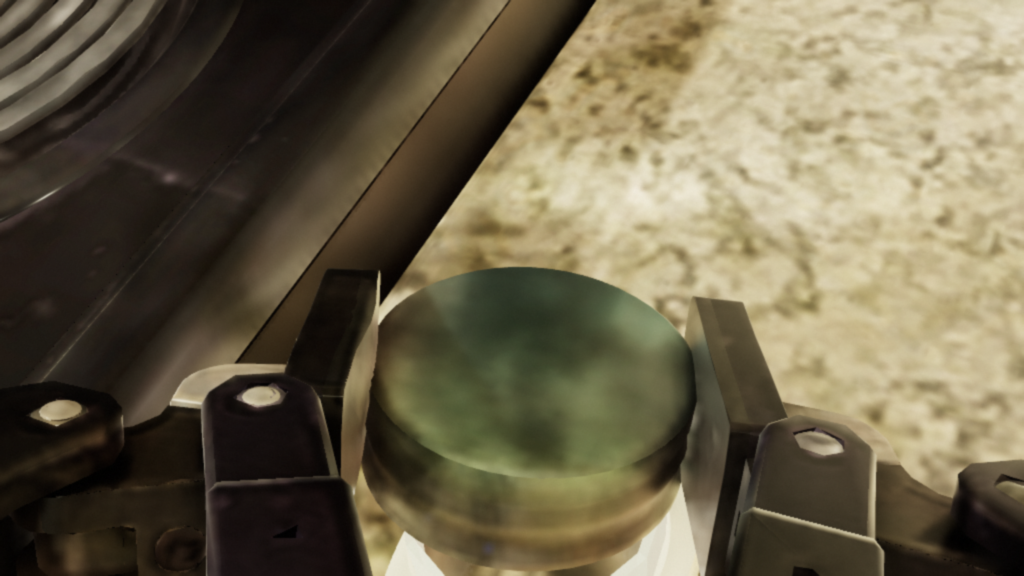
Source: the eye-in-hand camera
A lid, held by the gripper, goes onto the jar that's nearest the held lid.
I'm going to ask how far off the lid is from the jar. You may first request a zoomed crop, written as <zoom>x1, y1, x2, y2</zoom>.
<zoom>310, 66, 820, 576</zoom>
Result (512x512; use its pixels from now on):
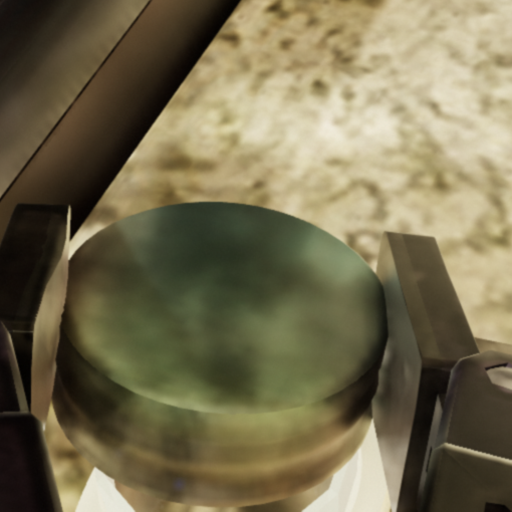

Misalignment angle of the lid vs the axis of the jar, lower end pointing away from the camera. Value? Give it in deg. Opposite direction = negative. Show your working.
If it were straight, the lid would be seen about 32° from end-on
It's seen about 48° from end-on
Its rear end leans 48 - 32 = 16° further from the camera, so its lower end points nearer to the camera
Final answer: -16

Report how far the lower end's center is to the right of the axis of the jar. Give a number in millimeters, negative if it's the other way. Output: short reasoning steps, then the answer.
Lower end at (213,383), jar at (221,425)
Gap along the axis ≈ 11.7 mm
Pushed straight on, it lands at (219,425)
Its miss has a component of 1.5 px to the left
Scale that way ≈ 6.89 px/mm
Offset = 1.5 / 6.89 = 0.2 mm
Final answer: -0.2

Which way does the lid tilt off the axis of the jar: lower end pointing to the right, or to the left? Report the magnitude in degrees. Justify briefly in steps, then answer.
Lower end at (213,383)
10 mm back along its center line: (219,326)
If it were straight, that would be at (206,342)
The difference has a component of 15.0 px to the right
At about 7.59 px/mm, that's 15.0 / 7.59 = 2.0 mm
Its rear end leans asin(2.0 / 10) = 12° that way, so its lower end points to the left
Final answer: 12° left

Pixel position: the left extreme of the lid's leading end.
(47,385)

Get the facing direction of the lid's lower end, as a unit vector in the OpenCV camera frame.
[-0.07, 0.82, 0.56]
